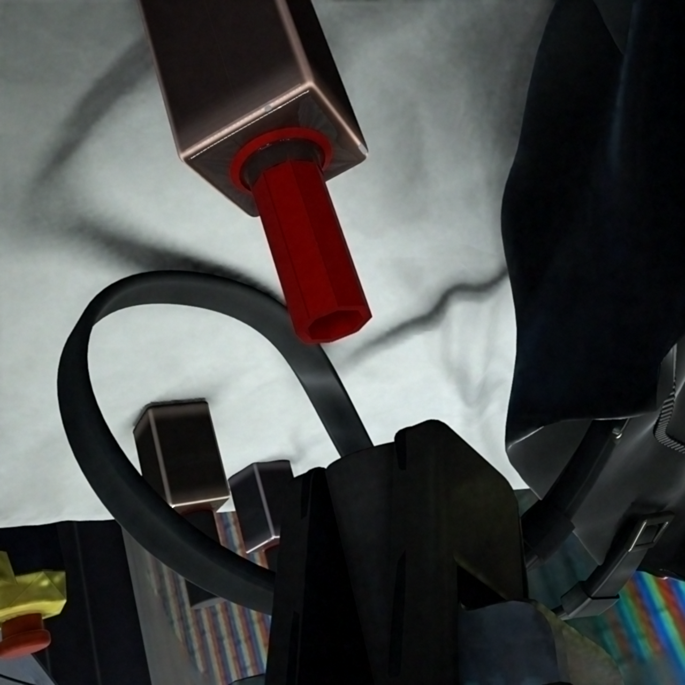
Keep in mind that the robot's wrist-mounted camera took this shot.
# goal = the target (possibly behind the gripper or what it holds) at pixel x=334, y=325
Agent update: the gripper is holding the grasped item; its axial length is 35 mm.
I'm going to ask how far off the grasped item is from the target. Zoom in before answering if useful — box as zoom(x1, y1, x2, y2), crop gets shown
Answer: zoom(240, 280, 520, 560)
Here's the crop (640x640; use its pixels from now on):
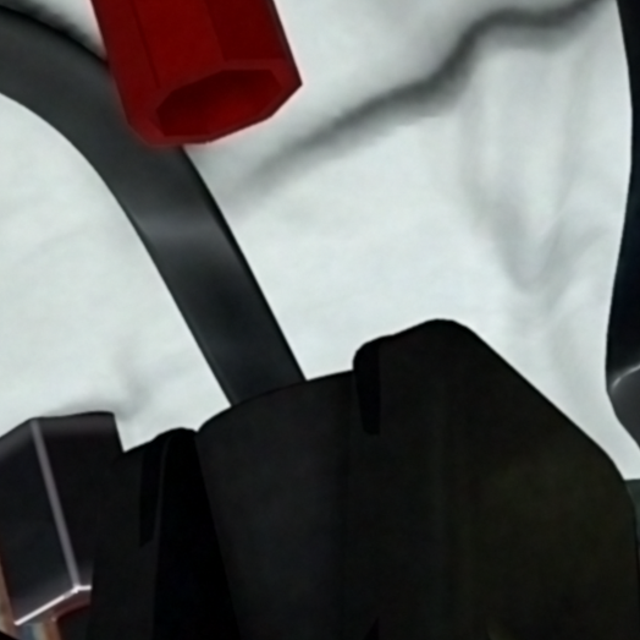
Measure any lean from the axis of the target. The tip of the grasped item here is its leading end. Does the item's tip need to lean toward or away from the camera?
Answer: It needs to lean away from the camera.
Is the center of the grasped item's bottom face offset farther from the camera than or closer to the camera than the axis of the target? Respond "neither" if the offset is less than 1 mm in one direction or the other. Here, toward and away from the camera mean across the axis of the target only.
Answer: neither
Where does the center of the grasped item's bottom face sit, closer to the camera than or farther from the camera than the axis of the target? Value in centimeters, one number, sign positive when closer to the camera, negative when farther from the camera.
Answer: 0.06
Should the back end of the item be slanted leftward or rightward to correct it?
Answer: It should be slanted rightward.
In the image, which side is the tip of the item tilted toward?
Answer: Right
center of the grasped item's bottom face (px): (320,403)
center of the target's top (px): (215,103)
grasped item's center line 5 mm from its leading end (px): (339,478)
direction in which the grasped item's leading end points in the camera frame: [-0.23, -0.91, 0.33]
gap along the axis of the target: 2.27 cm
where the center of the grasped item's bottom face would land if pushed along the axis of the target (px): (220,98)
